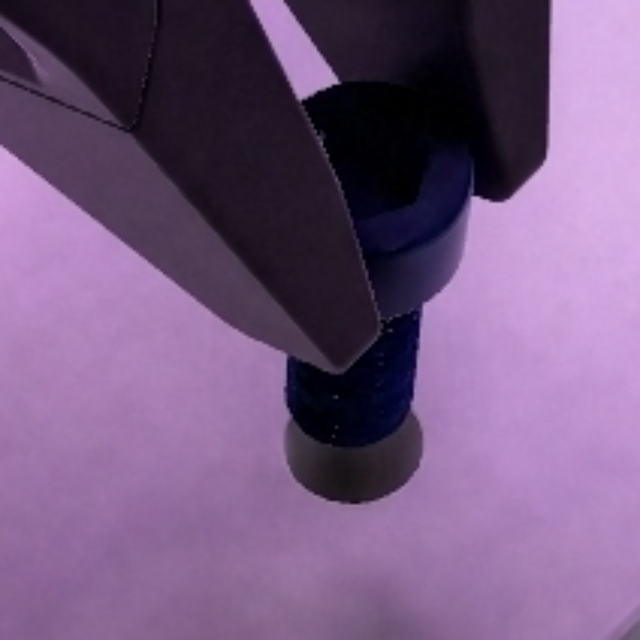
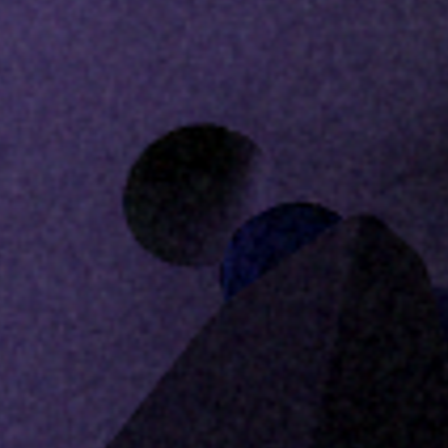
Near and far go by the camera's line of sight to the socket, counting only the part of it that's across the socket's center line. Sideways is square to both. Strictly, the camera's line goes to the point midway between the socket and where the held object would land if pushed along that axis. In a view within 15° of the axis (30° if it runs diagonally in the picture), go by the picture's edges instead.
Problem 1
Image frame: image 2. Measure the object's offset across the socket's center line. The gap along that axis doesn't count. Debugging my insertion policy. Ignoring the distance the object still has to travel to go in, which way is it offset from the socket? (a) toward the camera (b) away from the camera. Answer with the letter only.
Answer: b

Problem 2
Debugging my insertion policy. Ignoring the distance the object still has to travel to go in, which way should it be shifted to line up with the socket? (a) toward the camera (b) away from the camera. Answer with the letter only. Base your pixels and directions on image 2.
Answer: a

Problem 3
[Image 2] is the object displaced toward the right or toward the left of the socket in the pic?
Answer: toward the right

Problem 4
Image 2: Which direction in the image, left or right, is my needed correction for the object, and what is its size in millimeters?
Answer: Left, 2.6 mm

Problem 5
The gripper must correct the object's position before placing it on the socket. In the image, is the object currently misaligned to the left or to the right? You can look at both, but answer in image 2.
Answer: To the right

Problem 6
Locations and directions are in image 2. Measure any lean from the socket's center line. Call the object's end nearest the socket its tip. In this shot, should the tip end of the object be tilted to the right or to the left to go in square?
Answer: It should be tilted to the right.

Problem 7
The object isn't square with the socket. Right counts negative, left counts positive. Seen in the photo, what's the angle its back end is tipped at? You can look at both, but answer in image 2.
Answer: -5°

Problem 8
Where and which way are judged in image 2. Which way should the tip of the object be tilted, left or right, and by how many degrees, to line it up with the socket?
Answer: Right, 5 degrees
